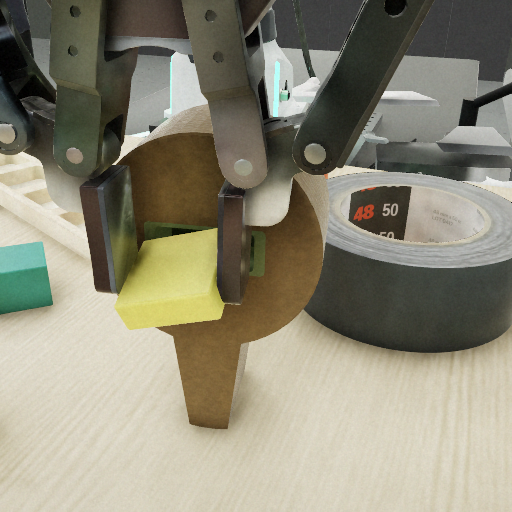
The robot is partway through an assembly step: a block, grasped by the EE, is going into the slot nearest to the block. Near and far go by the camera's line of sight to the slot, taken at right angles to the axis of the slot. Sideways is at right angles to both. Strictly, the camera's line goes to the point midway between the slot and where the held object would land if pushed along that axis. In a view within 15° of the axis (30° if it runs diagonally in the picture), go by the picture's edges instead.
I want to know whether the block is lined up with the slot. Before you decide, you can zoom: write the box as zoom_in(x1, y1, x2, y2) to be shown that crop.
zoom_in(110, 130, 340, 360)
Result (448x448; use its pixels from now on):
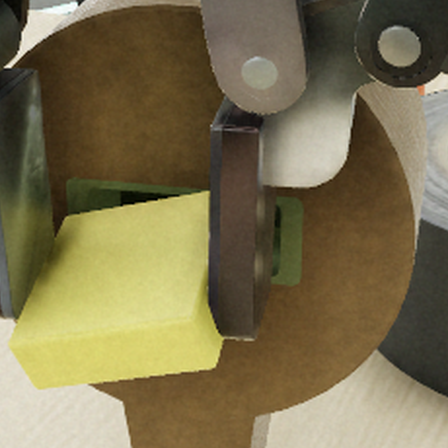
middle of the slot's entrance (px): (183, 232)
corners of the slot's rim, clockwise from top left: (86, 186), (281, 204), (279, 276), (91, 258)
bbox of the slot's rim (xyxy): [86, 186, 281, 276]
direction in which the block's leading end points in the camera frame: [0.15, -0.65, 0.75]
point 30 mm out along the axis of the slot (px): (137, 319)
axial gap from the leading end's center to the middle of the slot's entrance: 4.9 mm
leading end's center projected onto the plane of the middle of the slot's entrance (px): (164, 211)
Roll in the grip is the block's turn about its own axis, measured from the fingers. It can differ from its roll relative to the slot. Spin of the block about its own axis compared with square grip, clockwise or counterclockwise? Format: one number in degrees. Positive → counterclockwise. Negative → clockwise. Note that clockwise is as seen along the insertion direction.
18
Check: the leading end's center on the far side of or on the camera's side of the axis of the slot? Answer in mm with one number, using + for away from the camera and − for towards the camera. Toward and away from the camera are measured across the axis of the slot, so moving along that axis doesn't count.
-1.8
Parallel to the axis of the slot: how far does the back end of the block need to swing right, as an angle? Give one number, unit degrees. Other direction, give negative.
-7
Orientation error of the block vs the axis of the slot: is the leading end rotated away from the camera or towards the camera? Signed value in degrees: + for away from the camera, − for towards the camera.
-11
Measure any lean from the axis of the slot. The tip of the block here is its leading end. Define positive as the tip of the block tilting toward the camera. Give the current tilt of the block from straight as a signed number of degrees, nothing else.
11
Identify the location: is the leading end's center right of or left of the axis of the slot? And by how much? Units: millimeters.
left, 4.6 mm
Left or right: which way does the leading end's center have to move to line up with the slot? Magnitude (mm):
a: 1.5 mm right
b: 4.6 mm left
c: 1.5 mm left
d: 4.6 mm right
d
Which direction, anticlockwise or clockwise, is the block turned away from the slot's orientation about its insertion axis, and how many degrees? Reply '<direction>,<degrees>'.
anticlockwise,17
